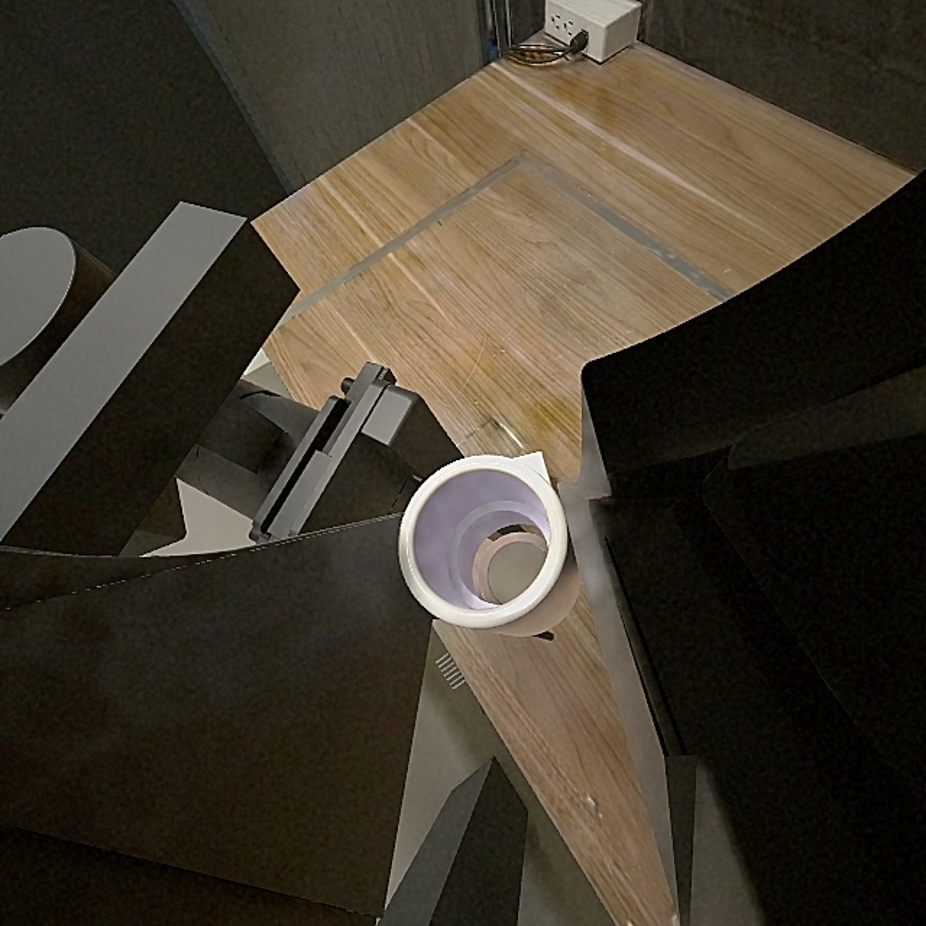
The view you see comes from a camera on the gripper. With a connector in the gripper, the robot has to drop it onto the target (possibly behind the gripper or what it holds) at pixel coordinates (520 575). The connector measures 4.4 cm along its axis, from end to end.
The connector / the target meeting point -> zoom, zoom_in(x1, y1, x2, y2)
zoom_in(390, 480, 580, 670)
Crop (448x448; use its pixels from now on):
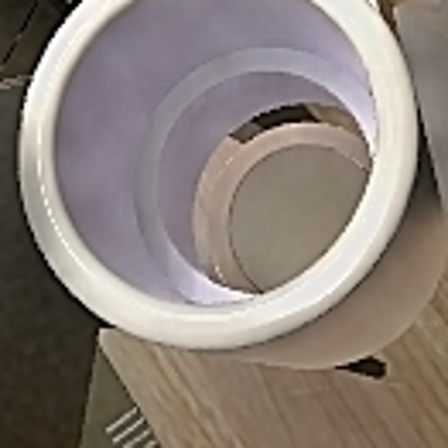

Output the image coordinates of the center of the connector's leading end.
(304, 216)

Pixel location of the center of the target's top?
(307, 224)

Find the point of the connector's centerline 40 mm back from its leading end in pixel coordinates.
(216, 137)

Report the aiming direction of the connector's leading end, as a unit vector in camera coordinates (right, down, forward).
[0.30, 0.39, 0.87]

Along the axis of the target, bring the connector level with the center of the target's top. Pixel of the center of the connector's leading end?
(310, 225)

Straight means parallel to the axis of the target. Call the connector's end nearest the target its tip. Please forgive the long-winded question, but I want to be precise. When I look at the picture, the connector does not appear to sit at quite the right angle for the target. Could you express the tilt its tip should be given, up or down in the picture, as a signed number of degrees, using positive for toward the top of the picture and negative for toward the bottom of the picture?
+3.6°

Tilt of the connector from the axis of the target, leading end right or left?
Right
